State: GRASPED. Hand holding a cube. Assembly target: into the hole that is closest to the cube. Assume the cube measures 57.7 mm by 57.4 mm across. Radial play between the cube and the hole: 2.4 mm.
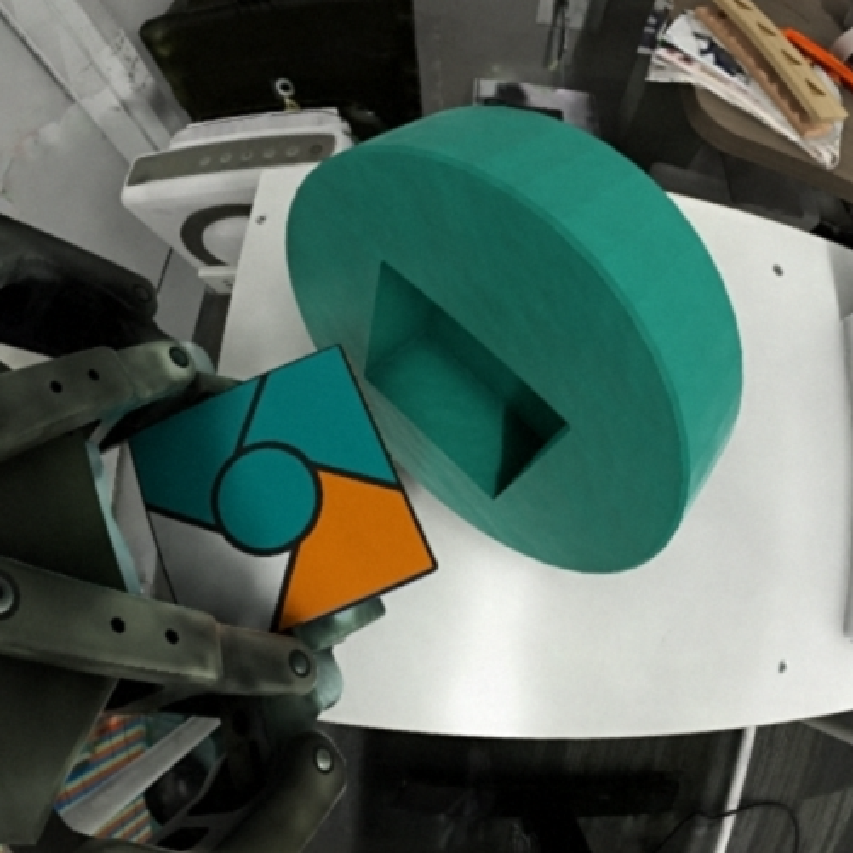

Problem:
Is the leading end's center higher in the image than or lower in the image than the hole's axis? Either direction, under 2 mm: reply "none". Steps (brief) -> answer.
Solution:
Leading end at [388, 476], hole at [446, 395]
Gap along the axis ≈ 28.2 mm
Pushed straight in, it lands at [456, 414]
Its miss has a component of 20.3 px down in the image
Scale that way ≈ 3.44 px/mm
Offset = 20.3 / 3.44 = 5.9 mm
Answer: Lower
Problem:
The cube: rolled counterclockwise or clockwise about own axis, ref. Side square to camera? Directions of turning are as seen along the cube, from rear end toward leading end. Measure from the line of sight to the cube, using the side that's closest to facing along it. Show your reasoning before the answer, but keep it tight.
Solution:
Across its leading end, its midline runs from [350, 387] to [431, 574]
Square to the camera, that would run from [349, 380] to [428, 572]
So it's rolled about 12° counterclockwise
Answer: Counterclockwise
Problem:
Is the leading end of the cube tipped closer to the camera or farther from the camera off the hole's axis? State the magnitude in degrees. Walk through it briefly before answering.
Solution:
If it were straight, the cube would be seen about 73° from end-on
It's seen about 85° from end-on
Its rear end leans 85 - 73 = 12° farther from the camera, so its leading end points closer to the camera
Answer: 12° closer
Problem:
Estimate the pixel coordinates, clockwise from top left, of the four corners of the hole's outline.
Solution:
[381, 258], [573, 427], [493, 500], [364, 377]
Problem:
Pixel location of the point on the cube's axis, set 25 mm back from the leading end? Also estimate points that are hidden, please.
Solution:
[304, 512]
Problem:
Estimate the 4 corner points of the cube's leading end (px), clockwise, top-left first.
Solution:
[340, 339], [441, 569], [424, 577], [356, 420]
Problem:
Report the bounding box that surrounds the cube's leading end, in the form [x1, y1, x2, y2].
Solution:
[340, 339, 441, 577]
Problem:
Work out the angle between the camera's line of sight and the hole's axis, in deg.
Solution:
62
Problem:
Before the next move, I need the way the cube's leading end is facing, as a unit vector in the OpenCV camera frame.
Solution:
[0.91, -0.38, 0.13]
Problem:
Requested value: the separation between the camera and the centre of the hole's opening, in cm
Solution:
14.6 cm
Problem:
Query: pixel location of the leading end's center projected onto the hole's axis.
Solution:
[376, 458]
